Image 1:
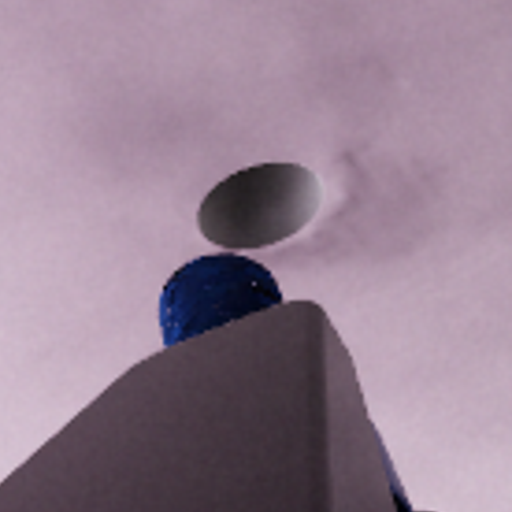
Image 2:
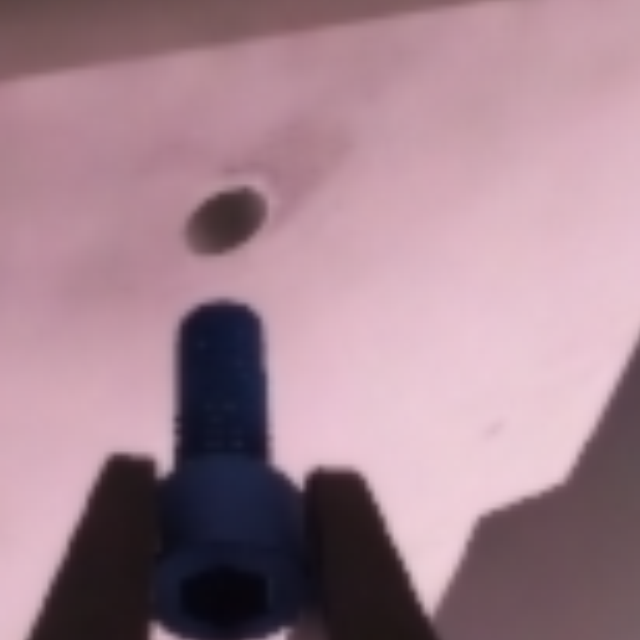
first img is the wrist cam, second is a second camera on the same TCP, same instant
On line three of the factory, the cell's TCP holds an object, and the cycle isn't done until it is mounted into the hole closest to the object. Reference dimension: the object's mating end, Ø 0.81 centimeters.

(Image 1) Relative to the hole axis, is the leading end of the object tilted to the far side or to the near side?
Far side
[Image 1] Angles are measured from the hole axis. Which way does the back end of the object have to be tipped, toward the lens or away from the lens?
Away from the lens
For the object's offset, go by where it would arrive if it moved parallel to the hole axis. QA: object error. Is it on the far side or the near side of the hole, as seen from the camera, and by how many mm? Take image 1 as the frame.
Near side, 3 mm
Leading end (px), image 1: x=218, y=304
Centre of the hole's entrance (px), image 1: x=261, y=208
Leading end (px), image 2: x=220, y=328
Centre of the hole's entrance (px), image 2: x=226, y=223
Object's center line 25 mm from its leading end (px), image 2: x=224, y=561
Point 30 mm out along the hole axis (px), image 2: x=382, y=477
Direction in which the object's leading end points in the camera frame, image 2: [-0.02, -0.50, 0.86]
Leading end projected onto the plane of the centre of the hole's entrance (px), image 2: x=182, y=260
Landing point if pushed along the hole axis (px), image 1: x=187, y=201
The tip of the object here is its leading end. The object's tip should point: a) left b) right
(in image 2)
a
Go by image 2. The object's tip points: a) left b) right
b
